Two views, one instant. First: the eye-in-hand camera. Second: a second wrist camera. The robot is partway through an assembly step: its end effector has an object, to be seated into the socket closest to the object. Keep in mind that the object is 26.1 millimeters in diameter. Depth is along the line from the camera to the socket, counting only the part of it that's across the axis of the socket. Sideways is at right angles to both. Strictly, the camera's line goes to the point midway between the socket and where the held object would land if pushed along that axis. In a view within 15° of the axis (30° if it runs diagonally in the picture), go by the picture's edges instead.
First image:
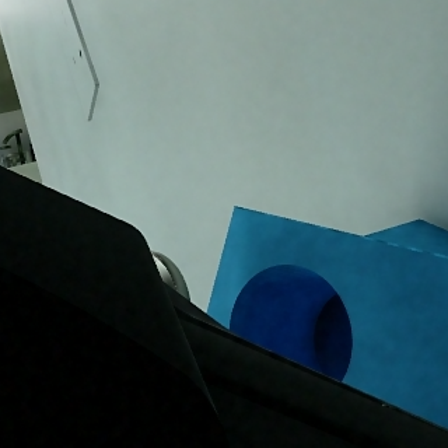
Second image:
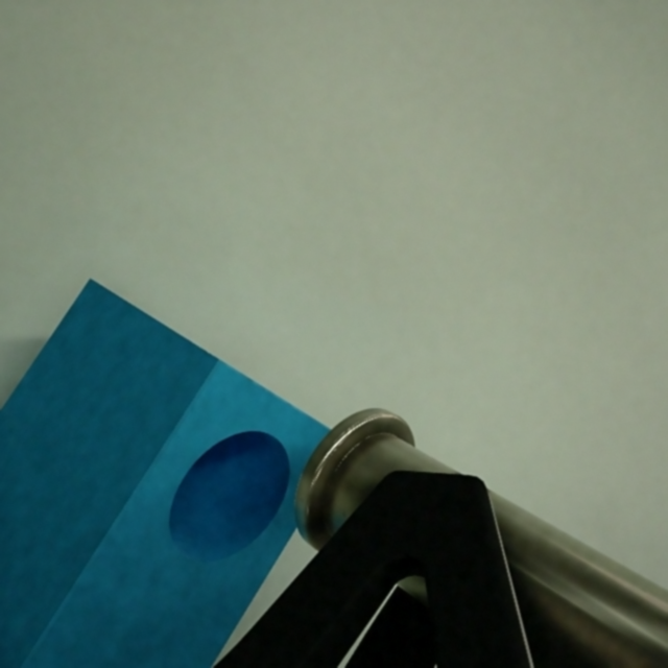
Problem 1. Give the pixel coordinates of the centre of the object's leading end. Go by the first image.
[143, 316]

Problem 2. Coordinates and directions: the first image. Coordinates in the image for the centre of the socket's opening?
[285, 334]

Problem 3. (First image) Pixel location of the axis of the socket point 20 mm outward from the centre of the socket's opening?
[224, 326]

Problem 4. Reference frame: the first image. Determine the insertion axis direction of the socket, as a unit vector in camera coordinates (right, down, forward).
[0.75, 0.26, 0.61]

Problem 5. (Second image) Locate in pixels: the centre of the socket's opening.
[233, 497]

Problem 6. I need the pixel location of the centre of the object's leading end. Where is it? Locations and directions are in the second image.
[351, 477]

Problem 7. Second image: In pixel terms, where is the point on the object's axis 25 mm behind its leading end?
[468, 553]

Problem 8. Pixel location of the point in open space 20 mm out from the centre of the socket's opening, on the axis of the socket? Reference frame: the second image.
[298, 551]

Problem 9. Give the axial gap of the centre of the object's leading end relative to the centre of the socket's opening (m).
0.0243 m

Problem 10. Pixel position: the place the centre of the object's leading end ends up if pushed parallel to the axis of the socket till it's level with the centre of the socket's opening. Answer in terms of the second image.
[265, 419]

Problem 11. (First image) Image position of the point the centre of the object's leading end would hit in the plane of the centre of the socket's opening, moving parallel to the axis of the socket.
[220, 326]

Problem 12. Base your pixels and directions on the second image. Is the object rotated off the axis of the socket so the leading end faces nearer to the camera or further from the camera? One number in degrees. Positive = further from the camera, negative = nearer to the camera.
0.0

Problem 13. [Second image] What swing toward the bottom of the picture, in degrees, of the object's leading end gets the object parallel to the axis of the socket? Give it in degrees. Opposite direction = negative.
-0.9
